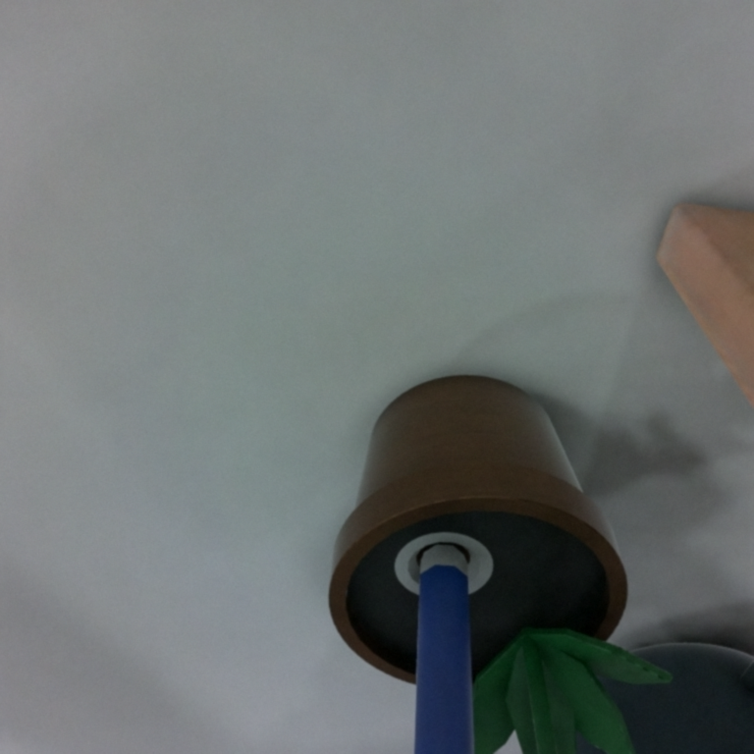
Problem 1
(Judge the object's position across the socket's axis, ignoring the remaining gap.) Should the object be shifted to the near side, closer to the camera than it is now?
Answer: No
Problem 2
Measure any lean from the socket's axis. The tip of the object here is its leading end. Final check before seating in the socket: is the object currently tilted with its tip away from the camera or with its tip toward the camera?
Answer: It is tilted with its tip 3° away from the camera.
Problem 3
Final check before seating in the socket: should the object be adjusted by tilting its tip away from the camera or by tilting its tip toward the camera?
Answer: It should be adjusted by tilting its tip 3° toward the camera.
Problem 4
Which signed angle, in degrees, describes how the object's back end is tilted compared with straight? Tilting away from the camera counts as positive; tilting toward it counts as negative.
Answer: -3°
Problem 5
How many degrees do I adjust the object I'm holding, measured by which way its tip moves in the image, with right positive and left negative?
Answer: -2°
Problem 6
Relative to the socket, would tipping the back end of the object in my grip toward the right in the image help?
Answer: Yes
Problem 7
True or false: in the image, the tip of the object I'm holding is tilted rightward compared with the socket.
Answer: True
